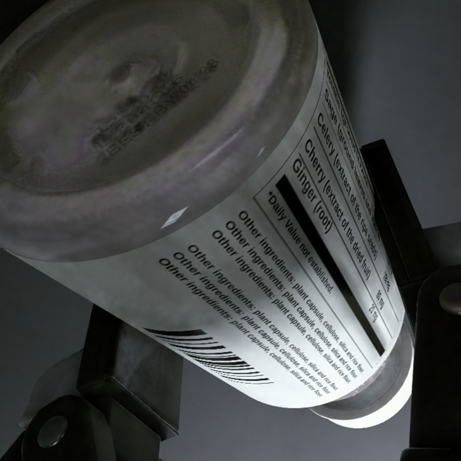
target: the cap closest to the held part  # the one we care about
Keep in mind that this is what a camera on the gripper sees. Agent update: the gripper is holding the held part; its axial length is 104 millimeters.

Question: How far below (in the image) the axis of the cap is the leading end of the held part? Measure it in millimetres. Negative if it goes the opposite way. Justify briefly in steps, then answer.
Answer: Leading end at [330, 337], cap at [348, 355]
Gap along the axis ≈ 22.8 mm
Pushed straight in, it lands at [356, 367]
Its miss has a component of 13.7 px toward the bottom of the picture
Scale that way ≈ 2.97 px/mm
Offset = 13.7 / 2.97 = 4.6 mm
So: 4.6
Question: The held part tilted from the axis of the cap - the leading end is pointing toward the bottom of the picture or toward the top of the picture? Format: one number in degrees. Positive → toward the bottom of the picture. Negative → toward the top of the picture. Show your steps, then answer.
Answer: Leading end at [330, 337]
50 mm back along its center line: [269, 259]
If it were straight, that would be at [248, 239]
The difference has a component of 23.7 px toward the bottom of the picture
At about 3.89 px/mm, that's 23.7 / 3.89 = 6.1 mm
Its tail end leans asin(6.1 / 50) = 7° that way, so its leading end points toward the top of the picture
So: -7
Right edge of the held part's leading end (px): [392, 328]
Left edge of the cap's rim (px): [297, 363]
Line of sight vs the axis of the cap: 30°
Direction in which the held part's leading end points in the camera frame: [0.28, 0.48, 0.83]
